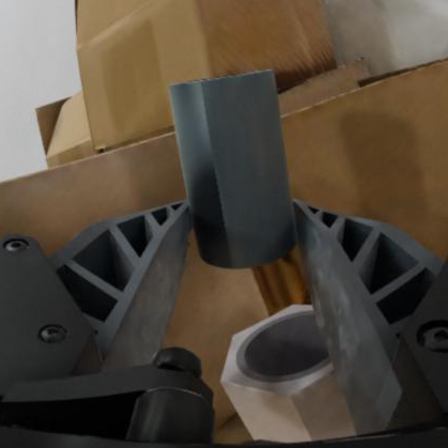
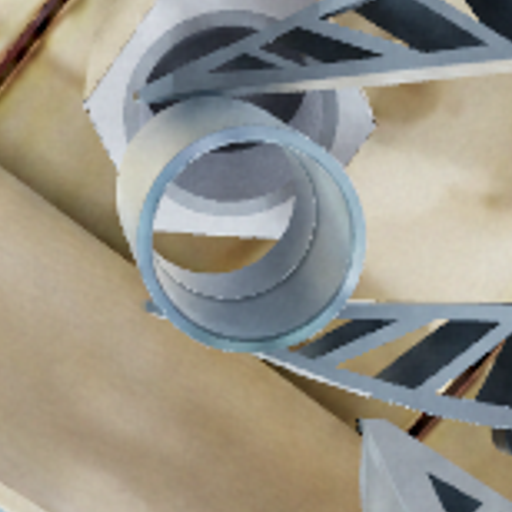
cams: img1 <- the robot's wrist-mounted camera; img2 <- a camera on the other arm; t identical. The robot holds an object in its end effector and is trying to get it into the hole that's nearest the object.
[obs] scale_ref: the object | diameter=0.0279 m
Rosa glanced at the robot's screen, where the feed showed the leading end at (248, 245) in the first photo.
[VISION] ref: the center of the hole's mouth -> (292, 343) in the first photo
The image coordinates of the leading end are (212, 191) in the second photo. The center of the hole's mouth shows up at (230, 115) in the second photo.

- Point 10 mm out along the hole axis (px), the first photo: (282, 319)
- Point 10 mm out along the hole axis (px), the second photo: (233, 132)
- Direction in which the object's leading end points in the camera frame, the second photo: [-0.07, -0.12, 0.99]

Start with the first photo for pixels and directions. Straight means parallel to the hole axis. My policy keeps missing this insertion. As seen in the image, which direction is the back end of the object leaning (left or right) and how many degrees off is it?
Right, 10 degrees
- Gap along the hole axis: 35 mm
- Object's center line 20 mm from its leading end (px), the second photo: (227, 209)

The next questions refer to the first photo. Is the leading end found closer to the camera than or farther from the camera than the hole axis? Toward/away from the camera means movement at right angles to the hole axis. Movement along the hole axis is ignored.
Farther

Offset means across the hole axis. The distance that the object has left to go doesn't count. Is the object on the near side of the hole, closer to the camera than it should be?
No
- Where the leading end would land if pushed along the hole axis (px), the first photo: (285, 337)
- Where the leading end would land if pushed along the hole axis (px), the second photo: (206, 126)
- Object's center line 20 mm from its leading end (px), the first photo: (237, 179)
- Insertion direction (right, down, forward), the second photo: [0.00, -0.30, 0.95]

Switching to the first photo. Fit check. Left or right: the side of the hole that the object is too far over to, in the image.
Left

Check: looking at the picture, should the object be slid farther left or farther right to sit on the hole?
Farther right

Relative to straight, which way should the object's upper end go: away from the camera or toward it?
Its upper end should go away from the camera.

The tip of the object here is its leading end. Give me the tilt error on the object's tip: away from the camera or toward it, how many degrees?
Away from the camera, 6°
